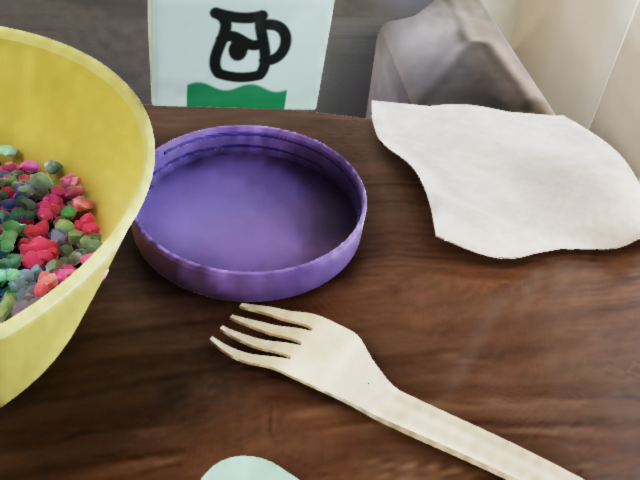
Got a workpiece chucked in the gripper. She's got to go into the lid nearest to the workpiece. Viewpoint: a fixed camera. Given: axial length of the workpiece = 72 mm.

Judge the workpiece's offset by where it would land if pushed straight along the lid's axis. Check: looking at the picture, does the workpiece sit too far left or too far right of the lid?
Too far left

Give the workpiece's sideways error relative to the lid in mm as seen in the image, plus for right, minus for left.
-8 mm

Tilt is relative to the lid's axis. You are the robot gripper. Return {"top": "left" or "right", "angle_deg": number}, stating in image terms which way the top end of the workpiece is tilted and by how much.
{"top": "right", "angle_deg": 4}

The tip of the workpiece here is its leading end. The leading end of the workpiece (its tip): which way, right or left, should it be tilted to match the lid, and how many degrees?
Right, 4°

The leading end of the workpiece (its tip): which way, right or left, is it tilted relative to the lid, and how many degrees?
Left, 4°

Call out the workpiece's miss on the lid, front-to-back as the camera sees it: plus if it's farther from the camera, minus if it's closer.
-7 mm
